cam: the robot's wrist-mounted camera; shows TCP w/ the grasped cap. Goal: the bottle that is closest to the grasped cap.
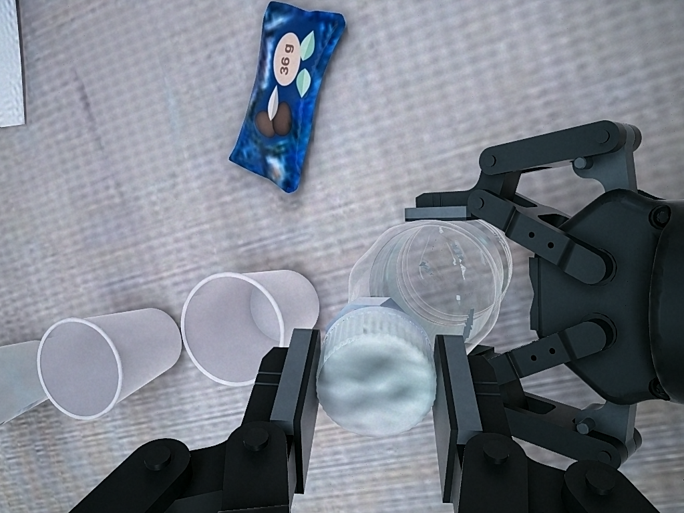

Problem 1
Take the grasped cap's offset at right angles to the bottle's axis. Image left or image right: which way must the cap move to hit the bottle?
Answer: Image left

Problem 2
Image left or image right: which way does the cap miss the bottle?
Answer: Image right

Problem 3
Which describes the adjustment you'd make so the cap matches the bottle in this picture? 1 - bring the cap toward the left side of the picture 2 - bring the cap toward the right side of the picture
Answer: 1

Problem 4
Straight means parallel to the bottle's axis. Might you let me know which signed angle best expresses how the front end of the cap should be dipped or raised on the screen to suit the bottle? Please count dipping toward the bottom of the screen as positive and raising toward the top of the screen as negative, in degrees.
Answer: +15°

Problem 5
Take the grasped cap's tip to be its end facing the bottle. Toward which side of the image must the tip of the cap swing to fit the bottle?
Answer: Right

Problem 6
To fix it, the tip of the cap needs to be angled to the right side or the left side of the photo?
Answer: It needs to be angled to the right side.

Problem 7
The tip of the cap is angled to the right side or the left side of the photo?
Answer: It is angled to the left side.
